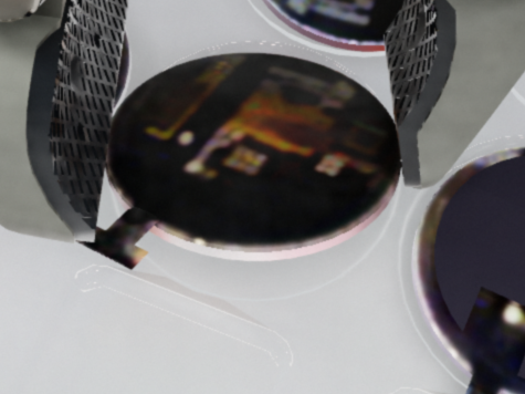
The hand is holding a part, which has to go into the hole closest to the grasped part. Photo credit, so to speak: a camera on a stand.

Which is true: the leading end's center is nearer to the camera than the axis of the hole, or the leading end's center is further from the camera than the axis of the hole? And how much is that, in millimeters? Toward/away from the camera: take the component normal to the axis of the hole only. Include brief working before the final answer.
Leading end at [253, 153], hole at [254, 165]
Gap along the axis ≈ 9.1 mm
Pushed straight in, it lands at [253, 181]
Its miss has a component of 16.0 px nearer to the camera
Scale that way ≈ 5.27 px/mm
Offset = 16.0 / 5.27 = 3.0 mm
Answer: 3.0 mm nearer
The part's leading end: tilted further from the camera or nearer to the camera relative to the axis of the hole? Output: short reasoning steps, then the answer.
If it were straight, the part would be seen about 30° from end-on
It's seen about 48° from end-on
Its rear end leans 48 - 30 = 18° further from the camera, so its leading end points nearer to the camera
Answer: nearer
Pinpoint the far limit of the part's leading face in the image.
[253, 65]
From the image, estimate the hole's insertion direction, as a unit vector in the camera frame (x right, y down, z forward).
[-0.03, 0.47, 0.88]
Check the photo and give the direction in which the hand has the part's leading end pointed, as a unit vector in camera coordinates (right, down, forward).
[-0.04, 0.72, 0.69]
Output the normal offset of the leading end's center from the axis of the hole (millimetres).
3.0
